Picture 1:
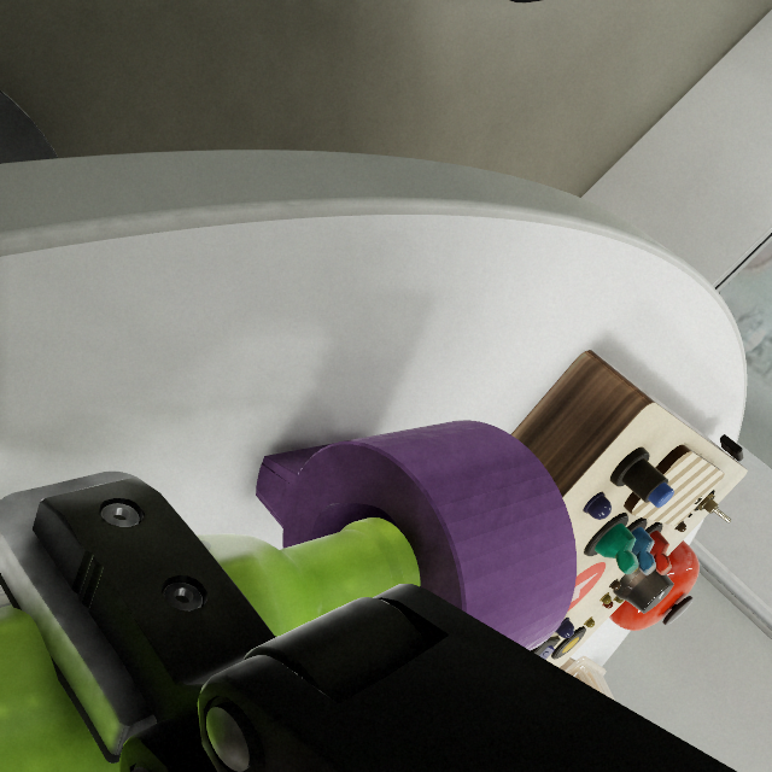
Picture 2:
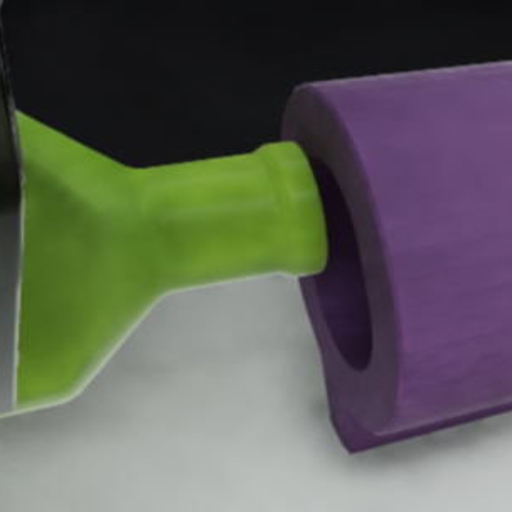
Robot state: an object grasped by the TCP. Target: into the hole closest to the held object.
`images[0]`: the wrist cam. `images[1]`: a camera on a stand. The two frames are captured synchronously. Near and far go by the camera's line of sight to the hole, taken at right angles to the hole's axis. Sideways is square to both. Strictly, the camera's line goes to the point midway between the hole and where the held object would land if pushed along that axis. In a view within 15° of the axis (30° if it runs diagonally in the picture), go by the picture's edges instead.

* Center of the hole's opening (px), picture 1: (361, 576)
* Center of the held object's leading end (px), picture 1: (383, 569)
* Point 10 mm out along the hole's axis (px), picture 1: (323, 589)
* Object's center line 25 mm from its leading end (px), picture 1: (280, 603)
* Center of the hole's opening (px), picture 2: (334, 266)
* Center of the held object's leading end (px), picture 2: (307, 207)
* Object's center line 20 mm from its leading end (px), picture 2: (177, 229)
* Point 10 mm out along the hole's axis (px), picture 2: (272, 277)
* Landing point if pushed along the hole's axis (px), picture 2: (318, 205)
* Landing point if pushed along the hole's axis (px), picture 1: (390, 567)
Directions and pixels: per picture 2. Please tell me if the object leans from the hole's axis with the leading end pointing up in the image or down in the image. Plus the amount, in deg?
0°
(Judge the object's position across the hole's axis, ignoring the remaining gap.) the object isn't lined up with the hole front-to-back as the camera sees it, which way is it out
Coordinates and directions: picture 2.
back, away from the camera
